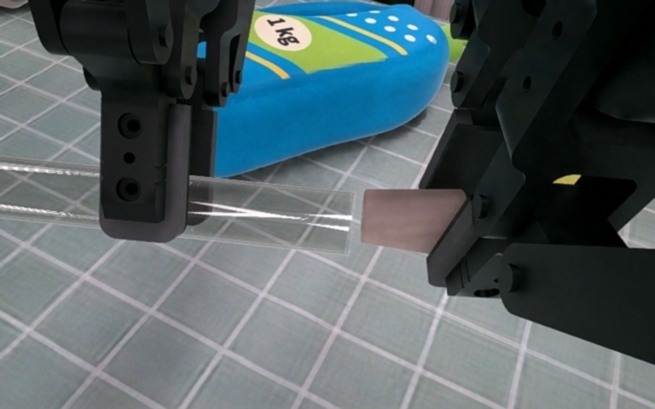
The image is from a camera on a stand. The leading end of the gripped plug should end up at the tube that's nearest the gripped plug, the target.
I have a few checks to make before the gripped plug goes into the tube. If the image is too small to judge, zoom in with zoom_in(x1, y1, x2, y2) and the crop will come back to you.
zoom_in(290, 110, 460, 280)
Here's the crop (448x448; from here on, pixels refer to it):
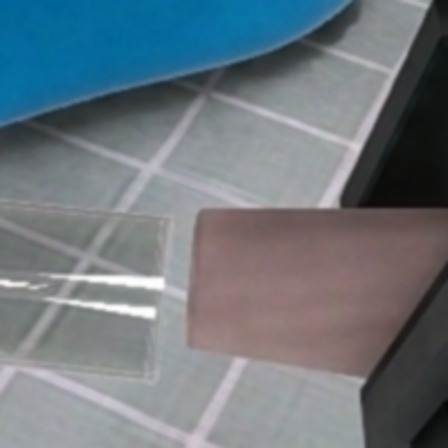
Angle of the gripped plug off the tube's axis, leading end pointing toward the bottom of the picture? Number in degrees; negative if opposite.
1
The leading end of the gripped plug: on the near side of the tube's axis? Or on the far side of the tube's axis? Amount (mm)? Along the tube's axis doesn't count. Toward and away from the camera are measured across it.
Unclear from this view: somewhere between 11.0 mm to the near side and 19.0 mm to the far side. I'd look again from closer, or from another side.
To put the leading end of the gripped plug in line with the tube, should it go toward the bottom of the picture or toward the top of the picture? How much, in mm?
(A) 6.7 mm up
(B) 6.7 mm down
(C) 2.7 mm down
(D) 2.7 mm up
C
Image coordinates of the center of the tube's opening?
(164, 299)
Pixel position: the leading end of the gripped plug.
(191, 278)
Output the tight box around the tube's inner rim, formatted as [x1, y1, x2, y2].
[156, 226, 172, 373]
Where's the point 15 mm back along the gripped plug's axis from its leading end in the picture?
(330, 289)
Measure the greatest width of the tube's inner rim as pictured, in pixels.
147
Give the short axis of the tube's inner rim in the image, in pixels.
5
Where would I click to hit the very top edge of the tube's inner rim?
(172, 226)
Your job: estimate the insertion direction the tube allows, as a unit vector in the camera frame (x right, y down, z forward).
[-0.99, -0.10, 0.02]
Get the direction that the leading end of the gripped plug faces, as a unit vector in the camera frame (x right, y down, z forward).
[-1.00, -0.08, 0.03]
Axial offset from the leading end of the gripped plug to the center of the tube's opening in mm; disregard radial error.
2.5 mm
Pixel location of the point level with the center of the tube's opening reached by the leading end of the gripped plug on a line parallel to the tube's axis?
(169, 276)
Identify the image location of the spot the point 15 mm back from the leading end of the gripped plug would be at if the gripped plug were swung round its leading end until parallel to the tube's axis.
(330, 292)
